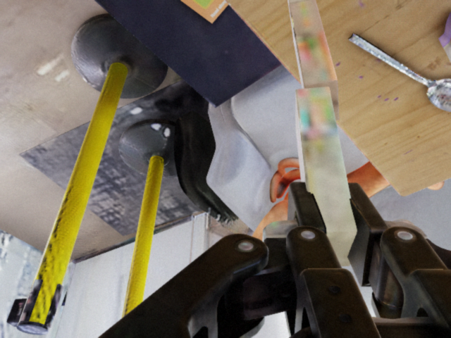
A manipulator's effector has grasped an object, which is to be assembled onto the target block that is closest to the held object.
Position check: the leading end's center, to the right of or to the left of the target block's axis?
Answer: Left
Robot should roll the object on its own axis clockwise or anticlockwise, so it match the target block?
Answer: anticlockwise
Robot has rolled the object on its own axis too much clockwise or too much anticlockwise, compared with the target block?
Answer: clockwise
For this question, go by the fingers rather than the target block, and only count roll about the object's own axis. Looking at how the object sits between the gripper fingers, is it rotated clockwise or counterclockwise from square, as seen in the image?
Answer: Counterclockwise
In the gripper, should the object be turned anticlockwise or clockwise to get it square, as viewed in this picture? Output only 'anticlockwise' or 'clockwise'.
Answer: clockwise
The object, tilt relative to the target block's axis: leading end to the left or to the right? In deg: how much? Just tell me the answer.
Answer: 1.1° right
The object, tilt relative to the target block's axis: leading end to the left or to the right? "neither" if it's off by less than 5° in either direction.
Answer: neither
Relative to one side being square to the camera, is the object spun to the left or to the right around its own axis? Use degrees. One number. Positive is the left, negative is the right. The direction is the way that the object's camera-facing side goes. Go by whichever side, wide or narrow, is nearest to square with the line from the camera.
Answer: -8.0
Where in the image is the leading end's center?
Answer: x=311, y=108
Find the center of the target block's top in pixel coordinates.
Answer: x=322, y=103
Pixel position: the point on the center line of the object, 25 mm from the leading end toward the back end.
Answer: x=317, y=147
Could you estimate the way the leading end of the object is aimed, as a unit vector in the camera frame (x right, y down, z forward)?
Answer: [0.03, -0.76, 0.65]
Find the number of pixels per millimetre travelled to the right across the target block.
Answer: 2.2
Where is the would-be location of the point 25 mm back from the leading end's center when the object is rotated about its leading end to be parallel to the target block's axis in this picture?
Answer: x=318, y=146
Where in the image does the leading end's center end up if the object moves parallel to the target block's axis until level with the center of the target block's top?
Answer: x=311, y=105
